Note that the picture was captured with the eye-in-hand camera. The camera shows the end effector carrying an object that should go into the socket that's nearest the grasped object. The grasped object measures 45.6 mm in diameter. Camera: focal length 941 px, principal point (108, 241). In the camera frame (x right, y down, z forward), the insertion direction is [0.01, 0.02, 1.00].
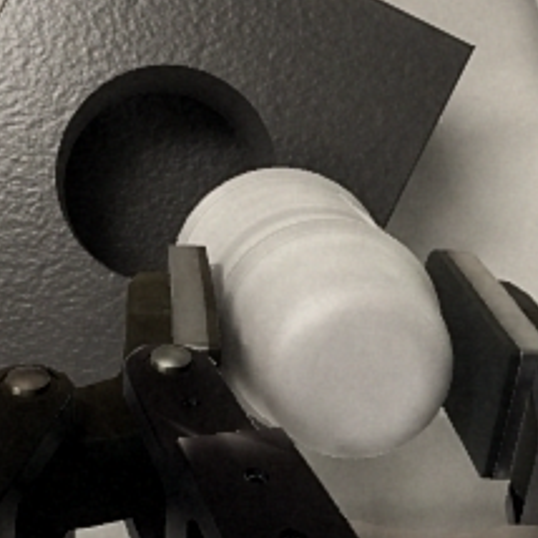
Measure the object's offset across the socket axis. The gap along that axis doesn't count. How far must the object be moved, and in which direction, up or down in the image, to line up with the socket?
22.0 mm up
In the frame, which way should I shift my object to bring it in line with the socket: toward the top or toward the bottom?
top
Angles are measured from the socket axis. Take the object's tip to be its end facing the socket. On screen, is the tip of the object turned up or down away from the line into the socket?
up
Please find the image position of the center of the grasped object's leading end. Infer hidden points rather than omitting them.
(276, 272)
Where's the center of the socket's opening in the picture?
(166, 174)
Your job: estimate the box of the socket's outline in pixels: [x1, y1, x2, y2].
[55, 64, 276, 285]
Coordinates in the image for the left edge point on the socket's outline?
(55, 174)
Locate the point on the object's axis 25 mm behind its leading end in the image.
(297, 299)
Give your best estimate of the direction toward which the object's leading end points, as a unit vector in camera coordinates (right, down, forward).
[0.02, -0.17, 0.99]
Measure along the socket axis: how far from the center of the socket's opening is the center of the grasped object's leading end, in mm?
Hard to tell when looking along the axis: about 1 to 24 mm. A side view would help.
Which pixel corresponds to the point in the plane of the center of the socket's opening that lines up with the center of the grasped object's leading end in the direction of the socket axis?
(269, 272)
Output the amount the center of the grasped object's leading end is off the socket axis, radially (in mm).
32.2
